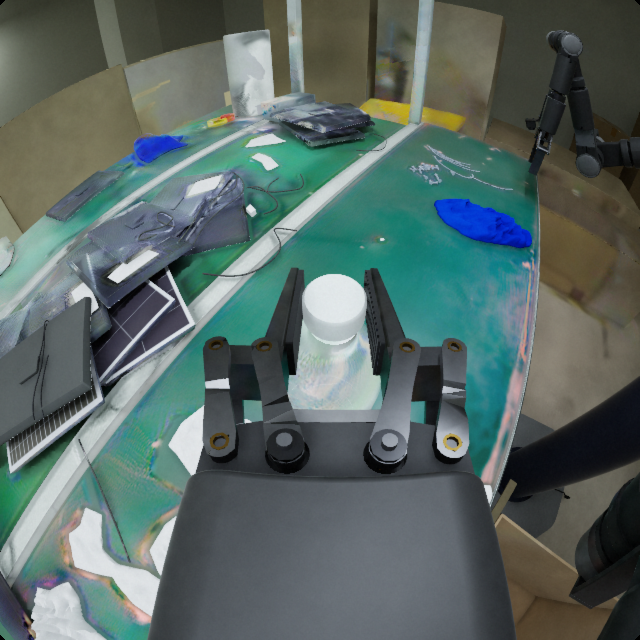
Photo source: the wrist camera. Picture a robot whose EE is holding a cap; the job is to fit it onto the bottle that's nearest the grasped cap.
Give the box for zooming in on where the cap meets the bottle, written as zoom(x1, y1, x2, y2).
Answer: zoom(290, 270, 400, 380)
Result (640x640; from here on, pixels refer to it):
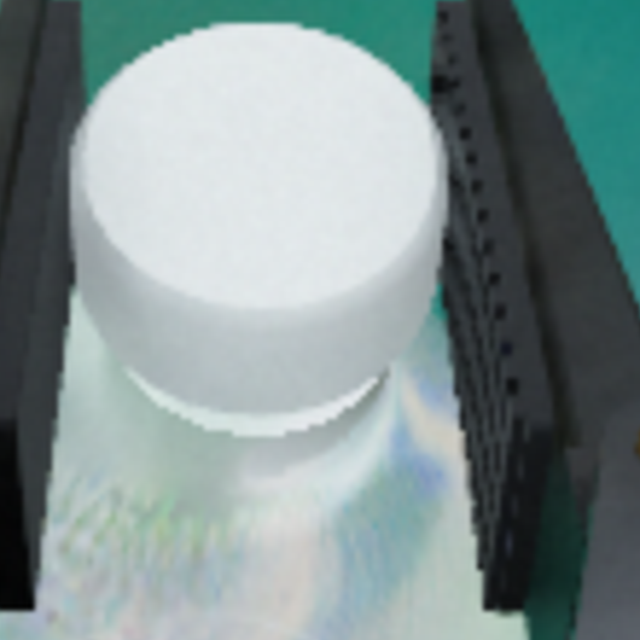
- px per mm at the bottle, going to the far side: 7.8
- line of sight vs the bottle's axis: 35°
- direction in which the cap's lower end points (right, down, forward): [0.02, 0.53, 0.85]
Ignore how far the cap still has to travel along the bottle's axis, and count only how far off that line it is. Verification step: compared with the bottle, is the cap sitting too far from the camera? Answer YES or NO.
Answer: NO
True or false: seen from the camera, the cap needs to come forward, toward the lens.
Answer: False
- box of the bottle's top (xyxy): [112, 201, 397, 435]
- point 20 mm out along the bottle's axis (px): (259, 192)
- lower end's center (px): (256, 259)
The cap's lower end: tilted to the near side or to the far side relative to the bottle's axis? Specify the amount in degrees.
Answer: 4° to the far side
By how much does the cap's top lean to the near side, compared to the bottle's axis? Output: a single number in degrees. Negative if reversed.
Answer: 4
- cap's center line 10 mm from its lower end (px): (258, 201)
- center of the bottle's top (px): (254, 313)
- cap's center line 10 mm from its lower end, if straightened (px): (258, 195)
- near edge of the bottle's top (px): (250, 436)
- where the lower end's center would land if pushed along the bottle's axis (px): (253, 329)
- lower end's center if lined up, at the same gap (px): (257, 242)
